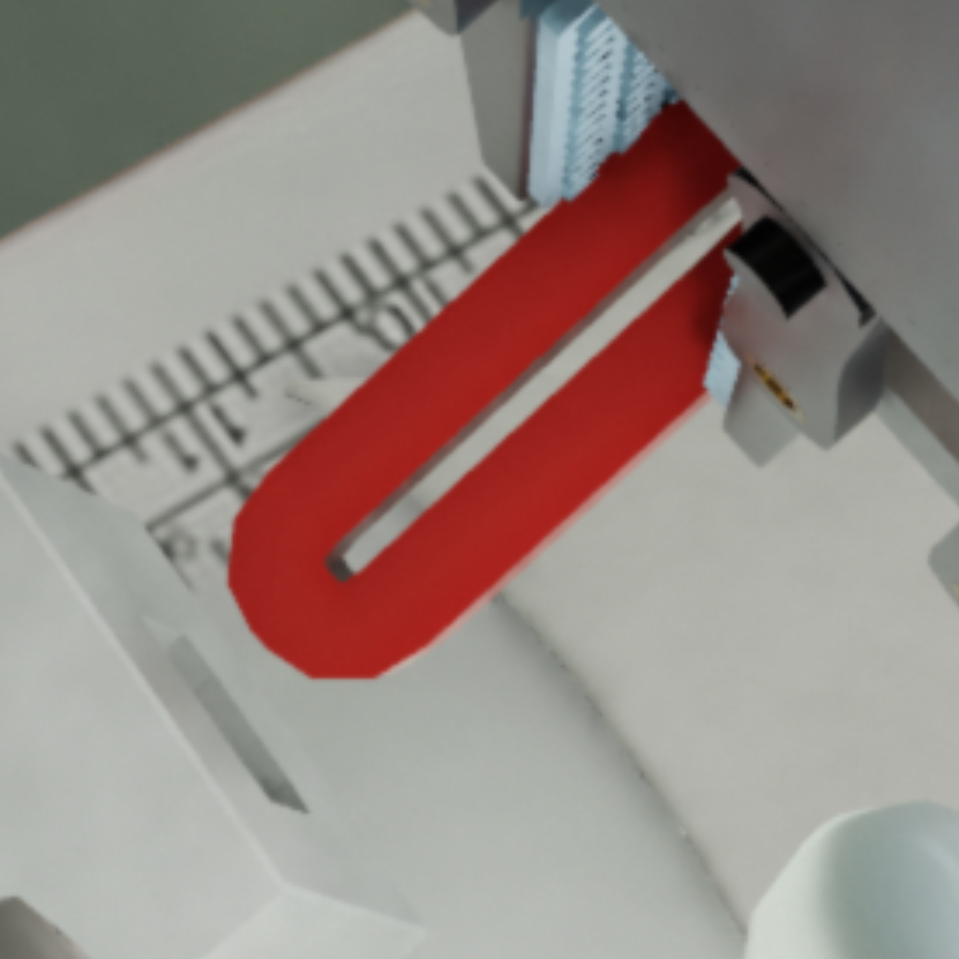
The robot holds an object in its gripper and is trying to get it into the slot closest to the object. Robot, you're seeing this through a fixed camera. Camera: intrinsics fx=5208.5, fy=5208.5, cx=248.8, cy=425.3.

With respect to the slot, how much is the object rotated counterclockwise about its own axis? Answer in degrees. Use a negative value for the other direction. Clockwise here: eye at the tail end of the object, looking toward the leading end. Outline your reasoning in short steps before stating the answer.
Across its leading end, its midline runs from (225, 586) to (313, 687)
Matched to the slot, that would run from (231, 587) to (307, 686)
So it's rolled about 17° counterclockwise
Answer: 17

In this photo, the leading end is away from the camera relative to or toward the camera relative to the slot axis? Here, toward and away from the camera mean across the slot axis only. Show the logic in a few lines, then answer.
Leading end at (269, 636), slot at (226, 715)
Gap along the axis ≈ 7.7 mm
Pushed straight in, it lands at (198, 697)
Its miss has a component of 9.4 px toward the camera
Scale that way ≈ 2.84 px/mm
Offset = 9.4 / 2.84 = 3.3 mm
Answer: Toward

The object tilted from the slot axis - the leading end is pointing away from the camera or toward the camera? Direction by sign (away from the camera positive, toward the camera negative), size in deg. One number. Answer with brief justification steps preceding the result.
If it were straight, the object would be seen about 78° from end-on
It's seen about 78° from end-on
Its tail end leans 78 - 78 = 0°
Answer: 0

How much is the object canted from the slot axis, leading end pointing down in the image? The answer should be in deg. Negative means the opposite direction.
2
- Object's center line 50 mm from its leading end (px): (728, 217)
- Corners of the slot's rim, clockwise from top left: (138, 614), (186, 634), (314, 816), (267, 800)
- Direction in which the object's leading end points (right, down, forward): [-0.72, 0.67, 0.18]
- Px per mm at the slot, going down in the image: 12.3
